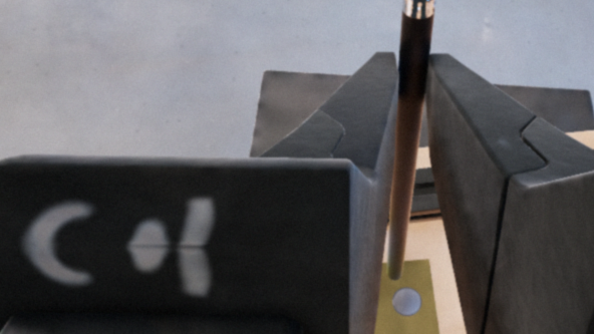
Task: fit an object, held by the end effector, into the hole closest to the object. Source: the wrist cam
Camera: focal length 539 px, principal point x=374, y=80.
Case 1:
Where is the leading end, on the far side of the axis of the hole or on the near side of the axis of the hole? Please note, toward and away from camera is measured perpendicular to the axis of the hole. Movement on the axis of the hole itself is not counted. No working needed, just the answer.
Far side
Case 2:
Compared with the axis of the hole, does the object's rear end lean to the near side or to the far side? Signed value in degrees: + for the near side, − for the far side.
2
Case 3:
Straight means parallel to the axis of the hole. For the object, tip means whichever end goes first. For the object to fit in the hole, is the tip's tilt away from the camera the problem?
Yes
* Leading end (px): x=394, y=274
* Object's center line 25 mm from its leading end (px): x=398, y=233
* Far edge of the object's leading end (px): x=393, y=267
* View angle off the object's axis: 26 degrees
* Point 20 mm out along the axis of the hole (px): x=405, y=271
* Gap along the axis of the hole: 12.6 mm
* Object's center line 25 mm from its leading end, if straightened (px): x=391, y=231
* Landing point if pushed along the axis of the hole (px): x=395, y=293
